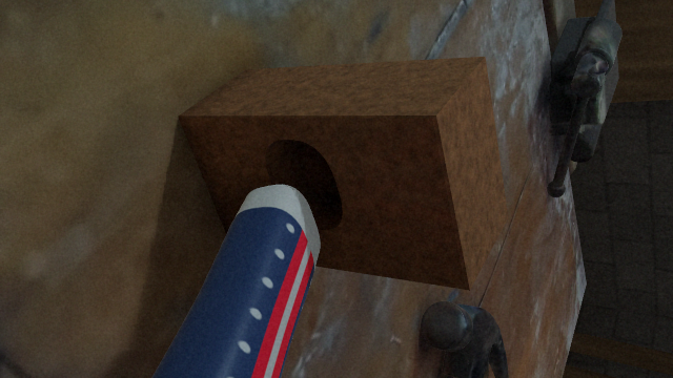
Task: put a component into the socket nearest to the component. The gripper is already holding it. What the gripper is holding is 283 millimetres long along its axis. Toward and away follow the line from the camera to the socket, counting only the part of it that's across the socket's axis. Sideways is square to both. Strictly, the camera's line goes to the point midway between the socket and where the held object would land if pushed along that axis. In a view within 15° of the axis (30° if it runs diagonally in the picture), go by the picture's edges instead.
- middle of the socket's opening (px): [303, 186]
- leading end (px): [286, 217]
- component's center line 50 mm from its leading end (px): [240, 329]
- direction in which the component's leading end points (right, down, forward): [0.17, -0.53, 0.83]
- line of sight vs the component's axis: 38 degrees
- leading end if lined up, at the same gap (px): [282, 207]
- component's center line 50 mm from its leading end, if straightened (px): [184, 325]
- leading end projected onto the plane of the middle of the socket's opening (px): [307, 195]

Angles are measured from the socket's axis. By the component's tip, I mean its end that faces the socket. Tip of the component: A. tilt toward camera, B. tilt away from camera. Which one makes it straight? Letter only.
A

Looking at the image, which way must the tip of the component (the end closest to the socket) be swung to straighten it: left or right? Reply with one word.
right

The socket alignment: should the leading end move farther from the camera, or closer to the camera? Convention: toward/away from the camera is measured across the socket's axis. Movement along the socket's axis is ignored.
closer

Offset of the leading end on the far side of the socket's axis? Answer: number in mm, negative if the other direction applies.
+2.1
